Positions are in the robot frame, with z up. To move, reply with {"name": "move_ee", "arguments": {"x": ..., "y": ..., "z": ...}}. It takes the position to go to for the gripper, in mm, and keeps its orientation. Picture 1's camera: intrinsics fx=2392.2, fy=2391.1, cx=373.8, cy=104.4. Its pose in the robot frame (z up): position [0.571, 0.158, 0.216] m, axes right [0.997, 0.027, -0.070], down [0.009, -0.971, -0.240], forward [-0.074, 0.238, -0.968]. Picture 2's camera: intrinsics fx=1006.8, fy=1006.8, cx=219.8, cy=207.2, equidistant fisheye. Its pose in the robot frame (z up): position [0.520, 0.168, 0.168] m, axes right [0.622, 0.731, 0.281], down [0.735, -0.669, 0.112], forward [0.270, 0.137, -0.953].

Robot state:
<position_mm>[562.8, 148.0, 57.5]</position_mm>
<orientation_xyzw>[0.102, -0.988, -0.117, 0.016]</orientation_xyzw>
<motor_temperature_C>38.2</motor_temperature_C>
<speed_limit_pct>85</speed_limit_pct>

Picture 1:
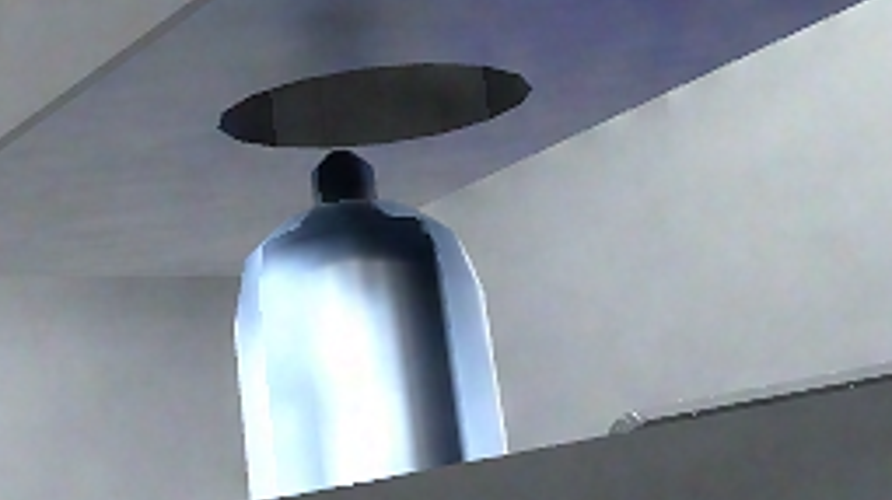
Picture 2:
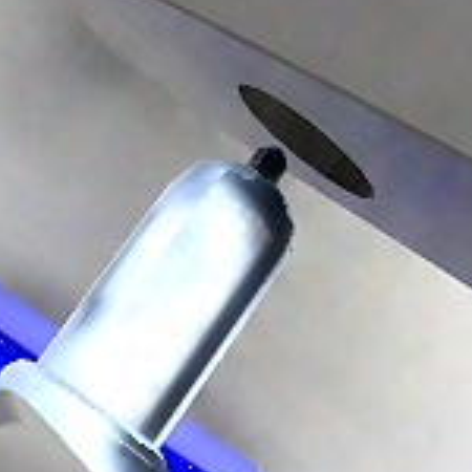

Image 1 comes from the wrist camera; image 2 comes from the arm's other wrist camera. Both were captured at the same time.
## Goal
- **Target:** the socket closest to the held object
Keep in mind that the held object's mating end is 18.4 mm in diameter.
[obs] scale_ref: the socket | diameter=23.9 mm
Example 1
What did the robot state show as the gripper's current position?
[562.8, 148.0, 57.5]
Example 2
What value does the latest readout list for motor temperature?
38.2 C
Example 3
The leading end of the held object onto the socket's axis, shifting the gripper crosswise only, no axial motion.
{"name": "move_ee", "arguments": {"x": 565.7, "y": 148.4, "z": 55.2}}
